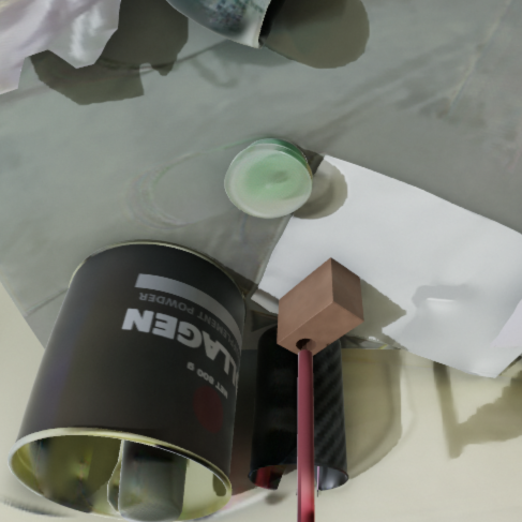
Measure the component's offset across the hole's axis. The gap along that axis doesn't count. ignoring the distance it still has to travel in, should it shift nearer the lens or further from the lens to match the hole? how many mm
further from the lens, 13 mm
